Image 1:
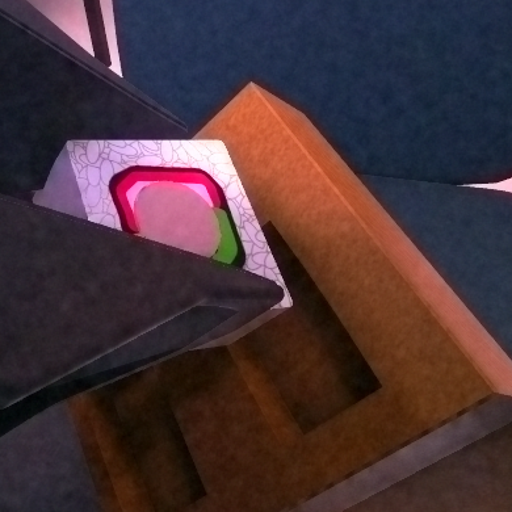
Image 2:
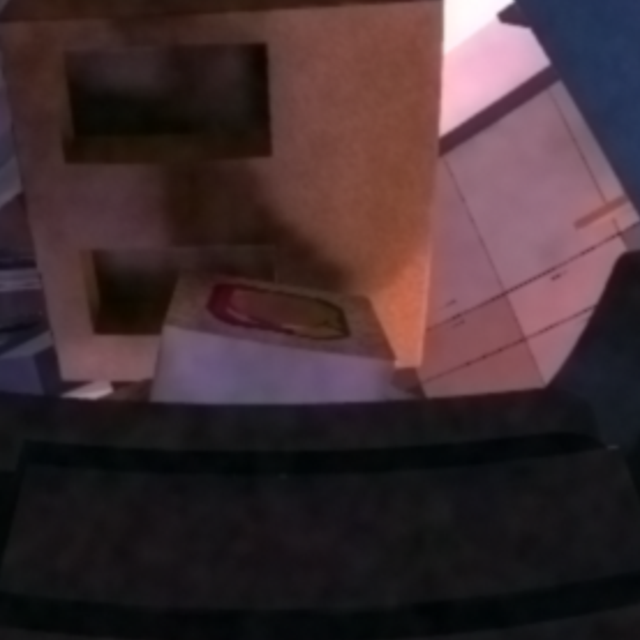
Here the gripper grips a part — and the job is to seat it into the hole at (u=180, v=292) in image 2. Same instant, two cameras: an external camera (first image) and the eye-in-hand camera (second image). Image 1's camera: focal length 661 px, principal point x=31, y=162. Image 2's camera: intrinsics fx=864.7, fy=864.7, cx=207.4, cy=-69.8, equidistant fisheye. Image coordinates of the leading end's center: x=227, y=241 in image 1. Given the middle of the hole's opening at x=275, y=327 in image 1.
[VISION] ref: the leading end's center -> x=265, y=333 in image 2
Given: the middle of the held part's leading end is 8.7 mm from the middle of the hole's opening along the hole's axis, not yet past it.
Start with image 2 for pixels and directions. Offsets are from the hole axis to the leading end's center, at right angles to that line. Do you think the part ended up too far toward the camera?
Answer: No

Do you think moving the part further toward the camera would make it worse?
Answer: No

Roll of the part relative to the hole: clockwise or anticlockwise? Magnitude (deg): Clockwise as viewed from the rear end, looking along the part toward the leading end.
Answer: clockwise, 13°

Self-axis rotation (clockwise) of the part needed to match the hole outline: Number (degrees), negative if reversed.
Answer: -13

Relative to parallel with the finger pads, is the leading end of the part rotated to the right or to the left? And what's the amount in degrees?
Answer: 0°

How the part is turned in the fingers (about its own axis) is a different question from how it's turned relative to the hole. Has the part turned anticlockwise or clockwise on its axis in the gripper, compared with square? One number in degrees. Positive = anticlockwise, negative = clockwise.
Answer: -10

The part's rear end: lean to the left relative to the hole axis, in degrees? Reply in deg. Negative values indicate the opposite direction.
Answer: 2

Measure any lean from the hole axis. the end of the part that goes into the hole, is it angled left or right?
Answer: right

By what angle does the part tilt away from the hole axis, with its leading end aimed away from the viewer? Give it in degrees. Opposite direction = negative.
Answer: 23

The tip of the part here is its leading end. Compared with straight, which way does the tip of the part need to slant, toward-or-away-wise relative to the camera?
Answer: Toward the camera
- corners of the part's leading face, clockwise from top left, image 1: x=222, y=139, x=295, y=306, x=232, y=344, x=174, y=191
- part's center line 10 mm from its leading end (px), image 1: x=186, y=244
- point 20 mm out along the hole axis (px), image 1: x=217, y=313
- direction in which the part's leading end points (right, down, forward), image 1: [0.93, -0.01, 0.37]
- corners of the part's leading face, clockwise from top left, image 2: x=182, y=266, x=368, y=297, x=346, y=393, x=163, y=364
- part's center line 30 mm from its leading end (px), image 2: x=267, y=390
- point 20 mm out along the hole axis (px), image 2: x=175, y=359
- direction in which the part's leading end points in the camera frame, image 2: [0.05, 0.14, 0.99]
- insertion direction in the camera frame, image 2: [0.02, -0.26, 0.97]
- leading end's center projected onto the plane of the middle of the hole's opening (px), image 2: x=264, y=305
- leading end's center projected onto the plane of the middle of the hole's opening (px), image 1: x=250, y=249
